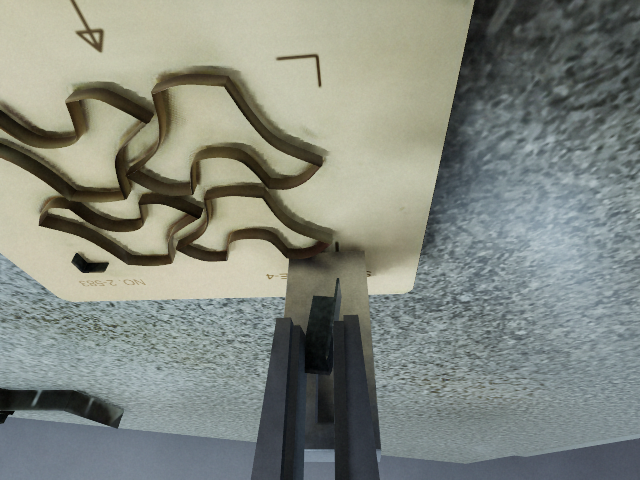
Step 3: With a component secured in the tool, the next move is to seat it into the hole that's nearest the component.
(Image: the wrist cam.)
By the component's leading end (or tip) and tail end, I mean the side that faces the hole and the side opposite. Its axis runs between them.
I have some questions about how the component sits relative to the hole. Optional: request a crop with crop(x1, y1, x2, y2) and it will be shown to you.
crop(250, 280, 450, 480)
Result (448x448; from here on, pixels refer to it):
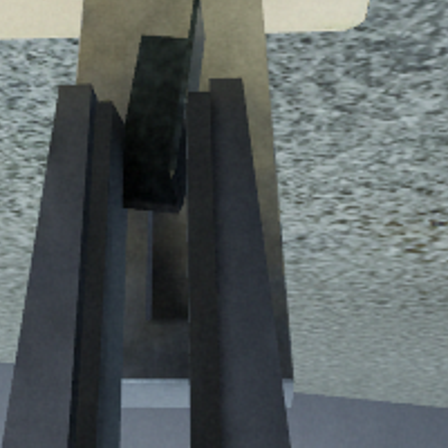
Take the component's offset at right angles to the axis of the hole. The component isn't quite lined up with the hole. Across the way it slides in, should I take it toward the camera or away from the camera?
toward
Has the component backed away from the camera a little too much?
Yes
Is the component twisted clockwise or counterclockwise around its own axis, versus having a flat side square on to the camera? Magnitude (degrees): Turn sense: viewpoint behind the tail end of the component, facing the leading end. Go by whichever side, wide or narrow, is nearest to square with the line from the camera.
Clockwise, 22°
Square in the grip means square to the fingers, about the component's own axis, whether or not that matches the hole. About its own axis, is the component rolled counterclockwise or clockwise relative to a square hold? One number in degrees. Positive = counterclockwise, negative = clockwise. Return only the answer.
-8
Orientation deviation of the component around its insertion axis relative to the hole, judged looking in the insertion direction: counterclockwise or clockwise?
clockwise
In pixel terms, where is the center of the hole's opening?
(186, 224)
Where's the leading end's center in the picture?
(161, 119)
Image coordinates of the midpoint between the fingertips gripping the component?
(156, 113)
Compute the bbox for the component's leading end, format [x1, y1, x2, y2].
[110, 37, 205, 216]
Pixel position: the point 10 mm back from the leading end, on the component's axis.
(152, 84)
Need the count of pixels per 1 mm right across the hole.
6.2
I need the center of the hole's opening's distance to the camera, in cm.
13.7 cm
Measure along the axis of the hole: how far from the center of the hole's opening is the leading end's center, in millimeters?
32 mm
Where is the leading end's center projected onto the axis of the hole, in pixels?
(166, 145)
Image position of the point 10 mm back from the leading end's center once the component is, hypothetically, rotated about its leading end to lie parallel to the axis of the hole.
(152, 85)
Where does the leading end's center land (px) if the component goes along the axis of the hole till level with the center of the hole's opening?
(181, 201)
